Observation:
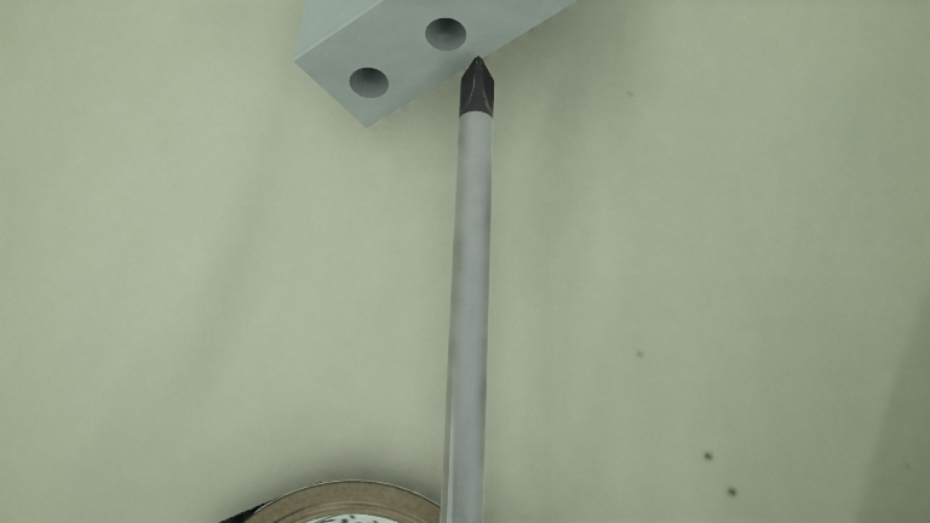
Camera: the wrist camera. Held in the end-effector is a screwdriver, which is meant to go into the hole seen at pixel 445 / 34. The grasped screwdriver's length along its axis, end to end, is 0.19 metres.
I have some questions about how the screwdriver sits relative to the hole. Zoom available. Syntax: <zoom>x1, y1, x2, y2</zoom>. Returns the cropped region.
<zoom>360, 0, 600, 240</zoom>
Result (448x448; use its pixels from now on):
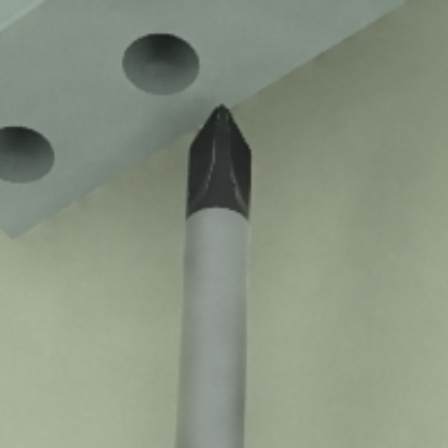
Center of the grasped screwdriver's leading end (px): (221, 108)
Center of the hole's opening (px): (160, 64)
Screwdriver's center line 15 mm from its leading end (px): (215, 263)
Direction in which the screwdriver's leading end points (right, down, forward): [0.04, -0.86, 0.52]
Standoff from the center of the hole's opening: 1.8 mm
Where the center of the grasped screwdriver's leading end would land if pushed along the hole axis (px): (222, 94)
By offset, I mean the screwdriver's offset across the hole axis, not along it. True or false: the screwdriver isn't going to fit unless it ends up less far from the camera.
True
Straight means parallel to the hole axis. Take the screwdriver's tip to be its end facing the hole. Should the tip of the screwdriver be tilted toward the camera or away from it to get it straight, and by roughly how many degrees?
Away from the camera, 11°
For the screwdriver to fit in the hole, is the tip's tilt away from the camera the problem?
No
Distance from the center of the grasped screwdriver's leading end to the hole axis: 5.5 mm
